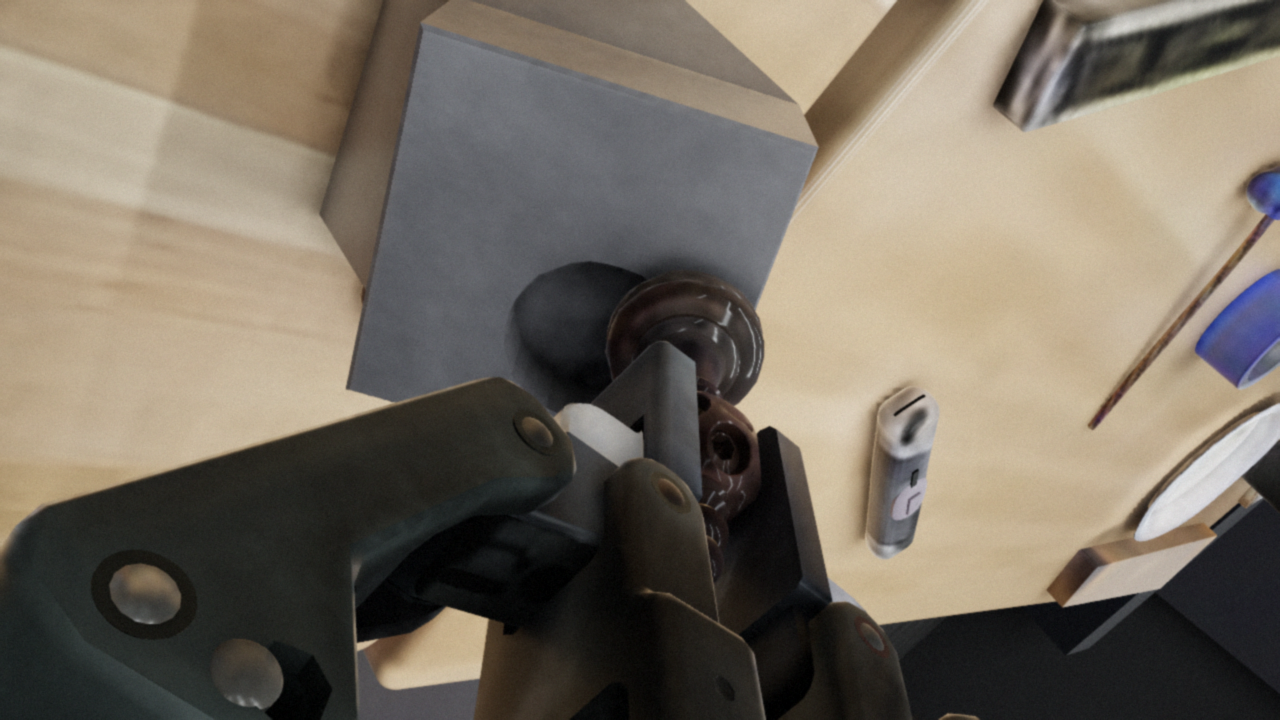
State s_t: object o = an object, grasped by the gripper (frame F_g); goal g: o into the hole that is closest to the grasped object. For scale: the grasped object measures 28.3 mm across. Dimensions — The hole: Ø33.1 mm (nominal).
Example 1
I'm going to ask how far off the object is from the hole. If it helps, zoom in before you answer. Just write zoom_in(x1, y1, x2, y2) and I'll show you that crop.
zoom_in(490, 0, 1040, 550)
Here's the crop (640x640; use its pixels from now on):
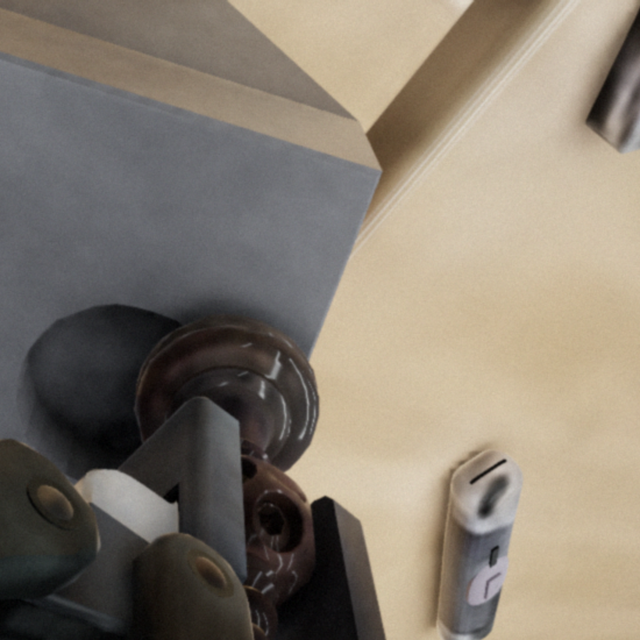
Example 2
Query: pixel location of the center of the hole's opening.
(118, 400)
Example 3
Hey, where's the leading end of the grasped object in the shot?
(226, 393)
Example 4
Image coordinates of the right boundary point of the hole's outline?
(222, 408)
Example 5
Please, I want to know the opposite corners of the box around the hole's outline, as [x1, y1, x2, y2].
[16, 304, 220, 489]
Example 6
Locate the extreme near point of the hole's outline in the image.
(123, 303)
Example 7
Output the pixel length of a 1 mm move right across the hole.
6.2
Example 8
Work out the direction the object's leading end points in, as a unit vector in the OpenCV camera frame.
[0.03, -0.46, 0.89]
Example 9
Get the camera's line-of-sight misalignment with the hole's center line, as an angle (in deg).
26 deg
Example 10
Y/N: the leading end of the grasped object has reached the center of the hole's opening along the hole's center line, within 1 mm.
no
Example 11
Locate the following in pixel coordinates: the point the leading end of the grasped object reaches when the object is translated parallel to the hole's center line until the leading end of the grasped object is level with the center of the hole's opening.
(226, 385)
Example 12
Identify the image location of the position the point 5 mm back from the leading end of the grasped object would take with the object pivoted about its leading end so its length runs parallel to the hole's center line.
(226, 407)
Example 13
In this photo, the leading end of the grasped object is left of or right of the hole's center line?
right
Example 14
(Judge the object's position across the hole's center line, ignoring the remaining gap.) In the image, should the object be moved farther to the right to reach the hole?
No
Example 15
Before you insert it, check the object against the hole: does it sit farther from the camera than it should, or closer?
Closer
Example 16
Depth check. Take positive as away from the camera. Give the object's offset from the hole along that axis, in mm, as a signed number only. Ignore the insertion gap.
-4.1
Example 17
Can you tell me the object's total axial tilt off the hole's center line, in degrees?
1 deg
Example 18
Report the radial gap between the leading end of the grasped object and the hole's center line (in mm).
17.6 mm
